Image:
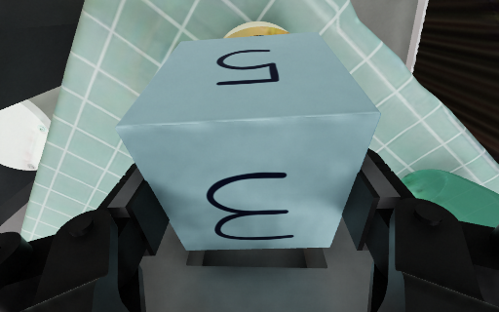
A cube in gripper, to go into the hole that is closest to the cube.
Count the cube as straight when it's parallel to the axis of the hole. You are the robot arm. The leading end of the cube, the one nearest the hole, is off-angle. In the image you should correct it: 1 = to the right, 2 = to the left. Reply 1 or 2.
2

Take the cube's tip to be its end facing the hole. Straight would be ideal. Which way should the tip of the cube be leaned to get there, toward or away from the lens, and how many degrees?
Toward the lens, 10°

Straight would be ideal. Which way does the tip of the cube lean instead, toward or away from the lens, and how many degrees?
Away from the lens, 10°

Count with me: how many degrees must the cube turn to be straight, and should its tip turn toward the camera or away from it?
10 degrees, toward the camera.
